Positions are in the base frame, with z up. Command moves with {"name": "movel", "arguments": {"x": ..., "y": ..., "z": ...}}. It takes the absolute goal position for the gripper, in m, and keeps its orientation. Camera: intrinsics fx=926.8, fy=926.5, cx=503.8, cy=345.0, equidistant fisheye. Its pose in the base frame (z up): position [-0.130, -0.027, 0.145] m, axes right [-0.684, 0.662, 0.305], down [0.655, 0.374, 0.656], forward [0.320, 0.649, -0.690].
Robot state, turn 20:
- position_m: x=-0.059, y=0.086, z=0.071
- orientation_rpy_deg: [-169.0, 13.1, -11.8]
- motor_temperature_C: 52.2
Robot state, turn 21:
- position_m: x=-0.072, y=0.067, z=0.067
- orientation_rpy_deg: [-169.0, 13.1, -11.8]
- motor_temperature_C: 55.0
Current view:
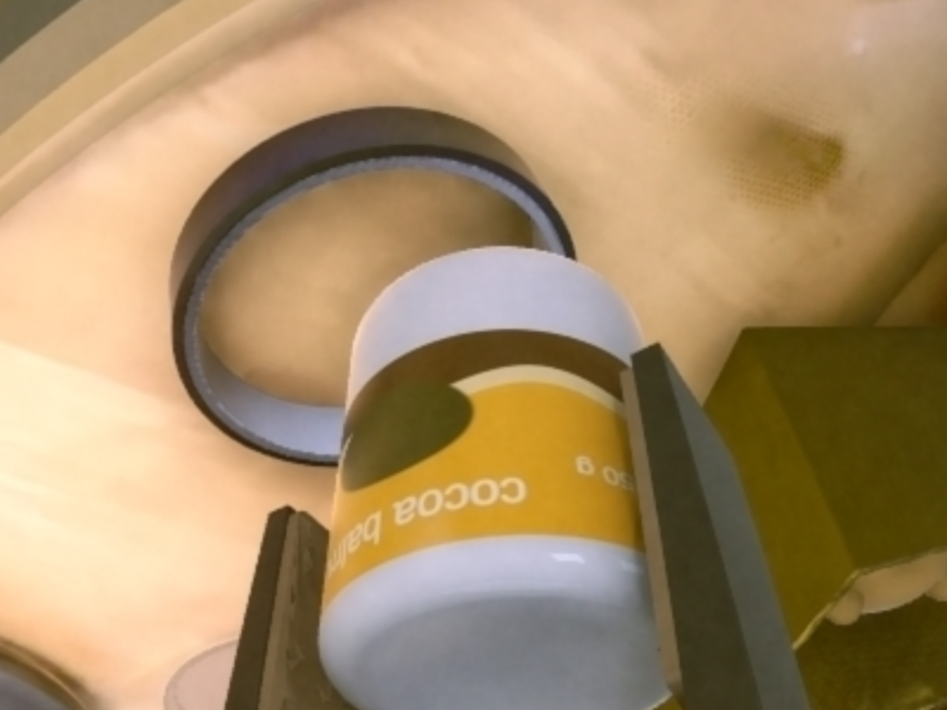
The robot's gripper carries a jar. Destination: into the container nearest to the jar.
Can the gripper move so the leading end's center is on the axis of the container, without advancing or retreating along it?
{"name": "movel", "arguments": {"x": -0.055, "y": 0.061, "z": 0.067}}

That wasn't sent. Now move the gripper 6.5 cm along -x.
{"name": "movel", "arguments": {"x": -0.137, "y": 0.067, "z": 0.067}}
